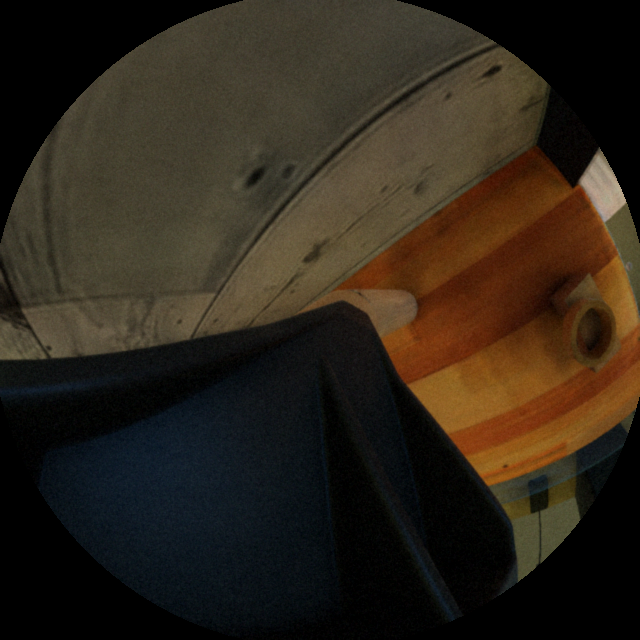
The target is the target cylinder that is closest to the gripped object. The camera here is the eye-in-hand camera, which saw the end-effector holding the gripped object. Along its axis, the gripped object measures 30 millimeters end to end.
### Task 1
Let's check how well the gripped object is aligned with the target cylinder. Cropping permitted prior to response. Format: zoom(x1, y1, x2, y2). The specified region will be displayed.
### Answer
zoom(290, 260, 420, 390)
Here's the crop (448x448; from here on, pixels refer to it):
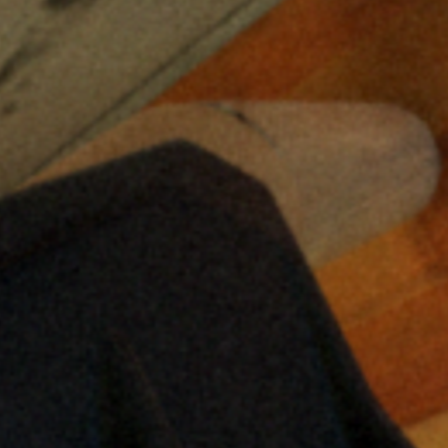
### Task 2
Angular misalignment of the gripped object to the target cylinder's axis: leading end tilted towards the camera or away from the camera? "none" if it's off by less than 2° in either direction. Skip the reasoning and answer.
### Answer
Away
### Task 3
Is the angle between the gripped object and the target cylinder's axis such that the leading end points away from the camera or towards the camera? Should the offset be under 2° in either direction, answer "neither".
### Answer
Away
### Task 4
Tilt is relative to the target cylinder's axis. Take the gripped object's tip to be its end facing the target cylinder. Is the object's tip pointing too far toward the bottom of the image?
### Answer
No
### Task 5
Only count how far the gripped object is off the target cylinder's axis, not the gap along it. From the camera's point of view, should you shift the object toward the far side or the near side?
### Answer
The far side
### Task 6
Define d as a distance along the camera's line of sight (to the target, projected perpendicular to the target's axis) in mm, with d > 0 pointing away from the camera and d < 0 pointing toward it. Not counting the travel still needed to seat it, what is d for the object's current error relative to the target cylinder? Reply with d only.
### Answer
-3.4
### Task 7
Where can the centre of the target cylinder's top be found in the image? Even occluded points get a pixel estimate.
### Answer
[196, 210]
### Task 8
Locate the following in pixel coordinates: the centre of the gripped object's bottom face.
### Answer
[190, 214]
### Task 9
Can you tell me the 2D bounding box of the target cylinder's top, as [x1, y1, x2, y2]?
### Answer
[109, 101, 296, 316]
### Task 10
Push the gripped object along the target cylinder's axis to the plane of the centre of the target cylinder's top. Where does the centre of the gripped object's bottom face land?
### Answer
[218, 207]
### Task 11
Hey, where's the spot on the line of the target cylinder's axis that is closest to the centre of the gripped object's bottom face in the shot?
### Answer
[167, 216]
